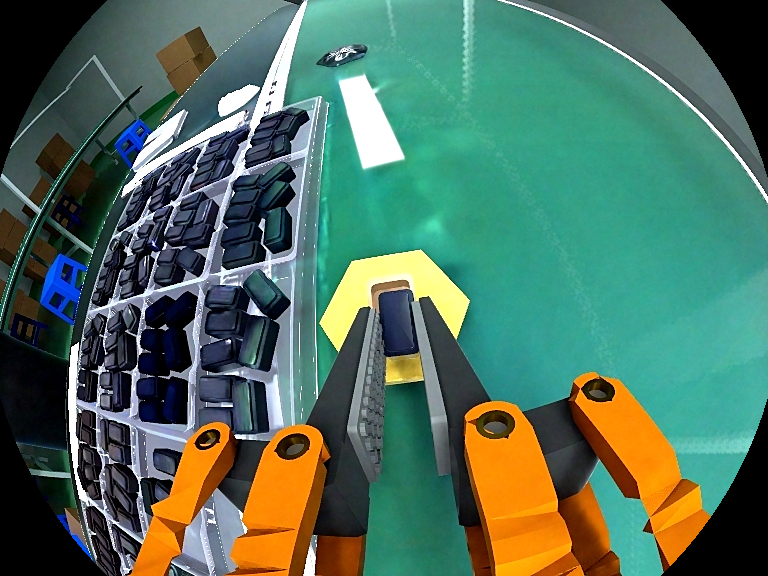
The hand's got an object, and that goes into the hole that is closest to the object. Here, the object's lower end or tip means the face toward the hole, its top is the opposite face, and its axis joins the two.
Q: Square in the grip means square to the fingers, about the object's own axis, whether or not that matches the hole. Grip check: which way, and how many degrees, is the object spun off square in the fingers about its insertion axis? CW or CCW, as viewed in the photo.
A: CW 2°

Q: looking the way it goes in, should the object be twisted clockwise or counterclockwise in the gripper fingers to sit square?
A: counterclockwise

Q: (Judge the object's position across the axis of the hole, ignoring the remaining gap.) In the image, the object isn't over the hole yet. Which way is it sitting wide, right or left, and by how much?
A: Right, 1 mm

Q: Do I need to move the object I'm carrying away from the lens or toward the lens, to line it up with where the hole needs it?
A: I need to move it away from the lens.

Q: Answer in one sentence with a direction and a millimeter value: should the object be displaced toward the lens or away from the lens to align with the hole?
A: It should be displaced 9 mm away from the lens.

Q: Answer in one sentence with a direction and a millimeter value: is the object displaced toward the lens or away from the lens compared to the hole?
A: It is displaced 9 mm toward the lens.
